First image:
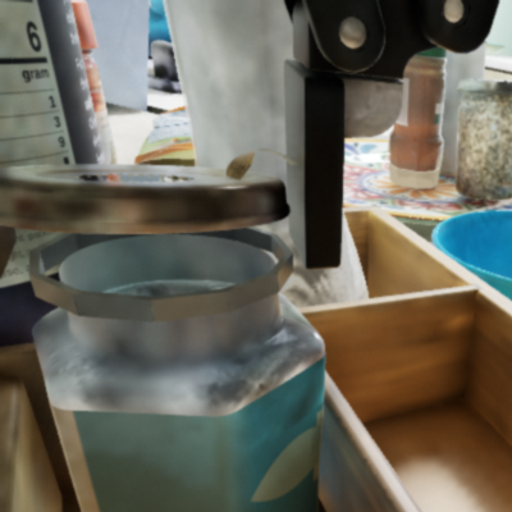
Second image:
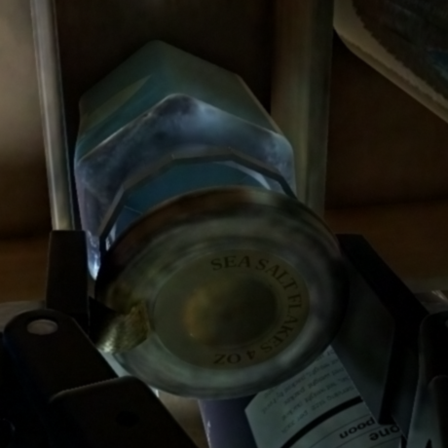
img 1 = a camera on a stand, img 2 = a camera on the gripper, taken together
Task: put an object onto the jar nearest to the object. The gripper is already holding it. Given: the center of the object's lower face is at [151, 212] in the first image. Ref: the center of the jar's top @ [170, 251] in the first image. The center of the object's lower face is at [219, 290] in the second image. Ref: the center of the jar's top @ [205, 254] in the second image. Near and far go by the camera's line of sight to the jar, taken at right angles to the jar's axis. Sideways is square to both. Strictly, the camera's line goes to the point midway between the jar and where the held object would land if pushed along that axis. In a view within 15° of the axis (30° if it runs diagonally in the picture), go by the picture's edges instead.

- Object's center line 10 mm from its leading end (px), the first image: [142, 156]
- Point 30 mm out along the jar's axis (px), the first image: [140, 76]
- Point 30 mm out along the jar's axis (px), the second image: [236, 338]
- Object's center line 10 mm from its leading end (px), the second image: [228, 324]
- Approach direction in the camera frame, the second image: [-0.09, -0.38, 0.92]
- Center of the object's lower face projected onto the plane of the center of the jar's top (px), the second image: [214, 275]
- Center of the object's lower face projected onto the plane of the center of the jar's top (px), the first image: [156, 243]
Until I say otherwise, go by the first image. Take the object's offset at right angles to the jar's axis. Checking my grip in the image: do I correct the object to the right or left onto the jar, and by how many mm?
Right, 2.0 mm
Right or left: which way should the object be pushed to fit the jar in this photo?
It should be pushed to the right.
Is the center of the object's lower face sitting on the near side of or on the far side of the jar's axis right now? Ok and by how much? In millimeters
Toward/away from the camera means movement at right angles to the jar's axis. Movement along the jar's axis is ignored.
Far side, 4.9 mm
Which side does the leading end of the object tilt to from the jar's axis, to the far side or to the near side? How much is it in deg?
Near side, 9°
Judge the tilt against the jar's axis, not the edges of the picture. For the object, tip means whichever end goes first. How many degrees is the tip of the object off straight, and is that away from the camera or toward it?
9°, toward the camera
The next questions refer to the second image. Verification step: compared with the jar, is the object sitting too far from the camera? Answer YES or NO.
YES
